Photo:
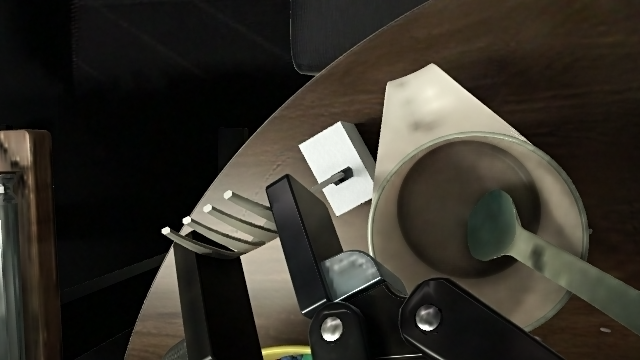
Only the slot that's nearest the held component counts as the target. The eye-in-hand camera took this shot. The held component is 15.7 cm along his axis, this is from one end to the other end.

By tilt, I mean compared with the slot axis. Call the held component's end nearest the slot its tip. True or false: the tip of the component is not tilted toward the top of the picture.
False
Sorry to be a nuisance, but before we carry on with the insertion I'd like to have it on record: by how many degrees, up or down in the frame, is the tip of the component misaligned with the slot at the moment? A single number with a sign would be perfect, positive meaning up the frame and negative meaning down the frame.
+2.9°
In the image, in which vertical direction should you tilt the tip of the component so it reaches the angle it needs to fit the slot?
Down
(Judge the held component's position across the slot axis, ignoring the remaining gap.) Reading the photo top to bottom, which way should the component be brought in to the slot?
Toward the top
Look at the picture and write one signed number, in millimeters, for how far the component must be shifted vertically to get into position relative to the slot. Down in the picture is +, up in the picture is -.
-0.9 mm
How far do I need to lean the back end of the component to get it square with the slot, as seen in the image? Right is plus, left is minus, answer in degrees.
-2.3°
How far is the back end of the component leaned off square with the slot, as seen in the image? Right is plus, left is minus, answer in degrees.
2.3°
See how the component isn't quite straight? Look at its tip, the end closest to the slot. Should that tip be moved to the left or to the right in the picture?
Right
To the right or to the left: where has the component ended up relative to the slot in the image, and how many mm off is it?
To the left, 2.6 mm
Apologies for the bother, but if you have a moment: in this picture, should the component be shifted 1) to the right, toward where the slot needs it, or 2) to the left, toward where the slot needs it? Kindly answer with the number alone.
1
